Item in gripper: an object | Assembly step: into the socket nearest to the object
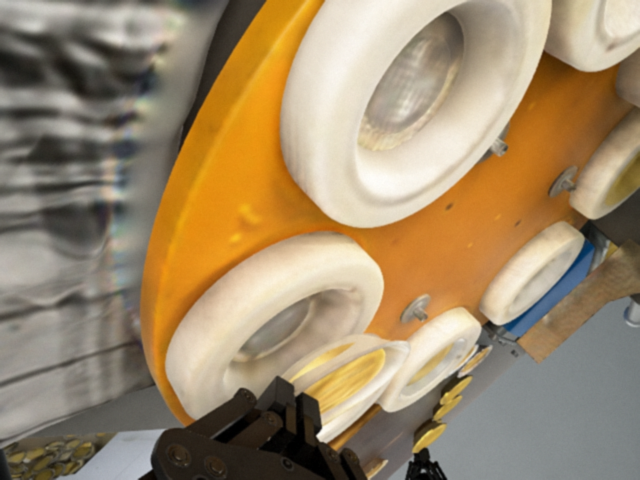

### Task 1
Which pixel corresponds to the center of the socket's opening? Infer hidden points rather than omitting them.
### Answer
[294, 347]

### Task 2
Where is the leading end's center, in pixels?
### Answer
[320, 366]

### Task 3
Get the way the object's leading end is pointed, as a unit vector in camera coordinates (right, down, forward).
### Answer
[-0.49, -0.73, 0.48]

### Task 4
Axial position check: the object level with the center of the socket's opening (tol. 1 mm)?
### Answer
no

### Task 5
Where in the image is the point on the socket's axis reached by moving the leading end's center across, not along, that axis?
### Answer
[310, 369]

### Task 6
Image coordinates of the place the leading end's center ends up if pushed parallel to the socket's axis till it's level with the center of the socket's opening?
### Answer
[304, 344]

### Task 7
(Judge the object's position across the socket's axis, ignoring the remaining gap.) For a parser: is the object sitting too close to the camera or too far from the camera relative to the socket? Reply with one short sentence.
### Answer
It is too far from the camera.

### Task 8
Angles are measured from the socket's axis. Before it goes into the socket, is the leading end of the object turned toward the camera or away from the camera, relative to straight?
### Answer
toward

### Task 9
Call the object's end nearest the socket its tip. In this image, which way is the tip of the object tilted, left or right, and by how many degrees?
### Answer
Right, 6 degrees

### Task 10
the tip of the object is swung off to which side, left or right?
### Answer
right

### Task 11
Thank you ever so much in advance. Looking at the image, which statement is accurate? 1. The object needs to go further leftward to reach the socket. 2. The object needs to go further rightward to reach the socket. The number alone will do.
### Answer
1

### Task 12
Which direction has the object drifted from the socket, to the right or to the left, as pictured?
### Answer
It has drifted to the right.

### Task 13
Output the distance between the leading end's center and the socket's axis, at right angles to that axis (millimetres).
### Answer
6.7 mm
